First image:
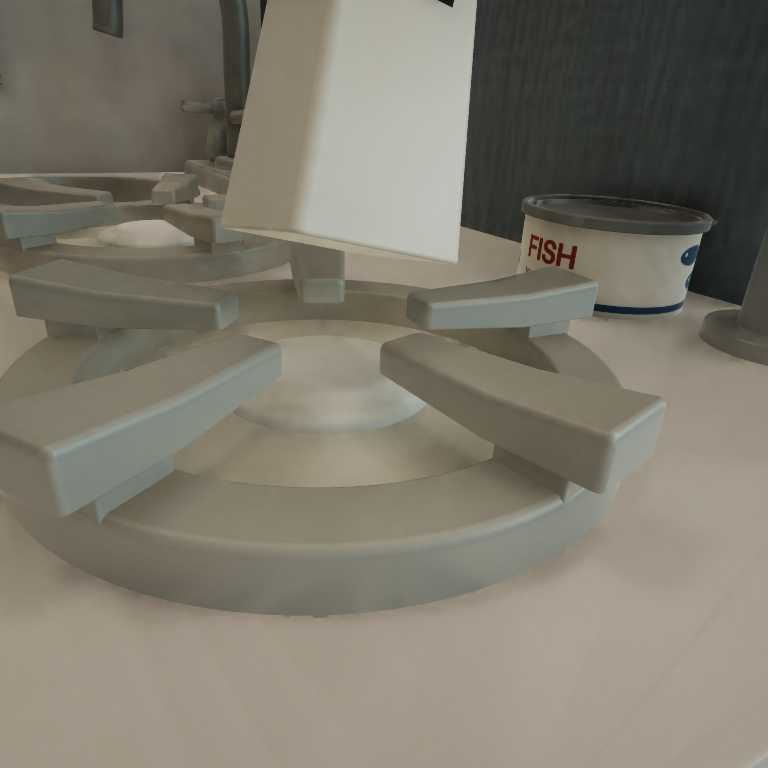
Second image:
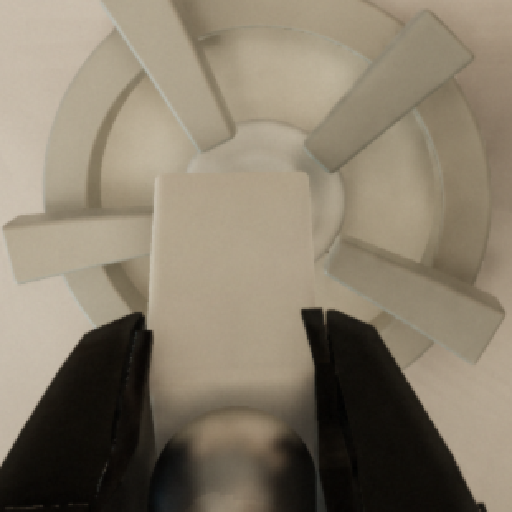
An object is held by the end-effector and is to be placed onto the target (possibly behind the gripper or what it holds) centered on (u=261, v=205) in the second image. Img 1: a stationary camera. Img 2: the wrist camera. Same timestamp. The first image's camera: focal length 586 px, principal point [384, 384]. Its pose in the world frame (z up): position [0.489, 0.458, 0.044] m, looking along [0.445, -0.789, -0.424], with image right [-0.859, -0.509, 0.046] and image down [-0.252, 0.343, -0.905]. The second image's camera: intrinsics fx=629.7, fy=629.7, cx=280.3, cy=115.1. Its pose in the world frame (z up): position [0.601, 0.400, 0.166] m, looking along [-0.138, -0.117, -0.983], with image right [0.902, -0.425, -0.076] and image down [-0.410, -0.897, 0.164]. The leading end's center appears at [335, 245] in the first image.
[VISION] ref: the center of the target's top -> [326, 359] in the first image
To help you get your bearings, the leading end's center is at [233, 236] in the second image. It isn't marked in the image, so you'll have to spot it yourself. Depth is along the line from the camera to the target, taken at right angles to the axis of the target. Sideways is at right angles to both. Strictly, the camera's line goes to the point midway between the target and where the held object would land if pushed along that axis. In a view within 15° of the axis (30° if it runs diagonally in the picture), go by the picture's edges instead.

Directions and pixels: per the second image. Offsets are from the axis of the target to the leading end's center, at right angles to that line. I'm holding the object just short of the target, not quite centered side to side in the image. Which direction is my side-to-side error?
Leftward.
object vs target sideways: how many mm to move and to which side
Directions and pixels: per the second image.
4.1 mm, right
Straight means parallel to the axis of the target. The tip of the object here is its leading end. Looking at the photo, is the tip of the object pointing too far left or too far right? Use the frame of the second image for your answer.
It's pointing too far left.
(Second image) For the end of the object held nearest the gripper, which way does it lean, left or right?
right
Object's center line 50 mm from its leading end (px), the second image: [234, 399]
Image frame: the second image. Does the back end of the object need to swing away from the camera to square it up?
No
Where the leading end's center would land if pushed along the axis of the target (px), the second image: [247, 203]
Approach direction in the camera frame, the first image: [-0.05, 0.90, 0.42]
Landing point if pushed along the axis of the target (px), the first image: [334, 365]
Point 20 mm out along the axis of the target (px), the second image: [253, 229]
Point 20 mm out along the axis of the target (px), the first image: [326, 271]
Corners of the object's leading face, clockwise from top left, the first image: [217, 227], [293, 232], [461, 265], [362, 254]
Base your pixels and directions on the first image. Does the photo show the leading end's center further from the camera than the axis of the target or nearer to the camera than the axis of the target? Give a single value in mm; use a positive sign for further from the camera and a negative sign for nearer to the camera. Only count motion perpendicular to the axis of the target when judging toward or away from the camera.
-3.8
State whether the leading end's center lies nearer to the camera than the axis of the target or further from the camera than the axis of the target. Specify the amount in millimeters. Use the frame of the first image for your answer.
Nearer, 3.8 mm
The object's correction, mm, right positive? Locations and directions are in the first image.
-1.7 mm
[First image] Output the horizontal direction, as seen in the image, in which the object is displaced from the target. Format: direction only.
right
